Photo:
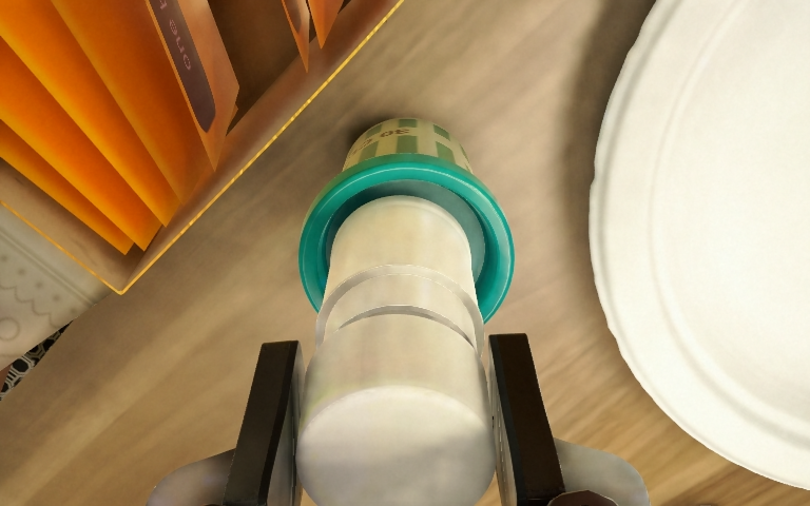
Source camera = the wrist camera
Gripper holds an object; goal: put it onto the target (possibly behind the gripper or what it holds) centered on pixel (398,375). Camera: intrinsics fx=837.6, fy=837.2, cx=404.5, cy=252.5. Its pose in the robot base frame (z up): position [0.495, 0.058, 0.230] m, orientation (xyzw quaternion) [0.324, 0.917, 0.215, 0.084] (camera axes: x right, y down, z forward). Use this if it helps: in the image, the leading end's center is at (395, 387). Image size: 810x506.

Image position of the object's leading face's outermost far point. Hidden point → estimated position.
(393, 455)

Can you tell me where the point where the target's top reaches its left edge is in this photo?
(317, 372)

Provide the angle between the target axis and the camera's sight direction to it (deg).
35°

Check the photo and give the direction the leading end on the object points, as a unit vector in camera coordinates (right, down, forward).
[-0.01, -0.51, 0.86]

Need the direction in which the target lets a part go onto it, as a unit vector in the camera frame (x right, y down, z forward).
[0.01, -0.45, 0.89]

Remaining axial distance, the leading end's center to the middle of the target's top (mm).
3.9 mm

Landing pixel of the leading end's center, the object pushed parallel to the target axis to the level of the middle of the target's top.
(396, 375)

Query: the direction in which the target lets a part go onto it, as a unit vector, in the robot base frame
[0.00, 0.00, -1.00]

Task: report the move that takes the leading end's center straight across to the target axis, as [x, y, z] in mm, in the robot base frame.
[-0.4, 0.3, 0.0]

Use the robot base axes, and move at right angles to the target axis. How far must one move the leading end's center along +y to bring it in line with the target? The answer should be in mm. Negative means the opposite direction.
0.3

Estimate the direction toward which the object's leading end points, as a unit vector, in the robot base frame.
[-0.03, -0.07, -1.00]

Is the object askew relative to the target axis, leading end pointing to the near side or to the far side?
Near side

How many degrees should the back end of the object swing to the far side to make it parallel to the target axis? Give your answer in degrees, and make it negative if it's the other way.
-4
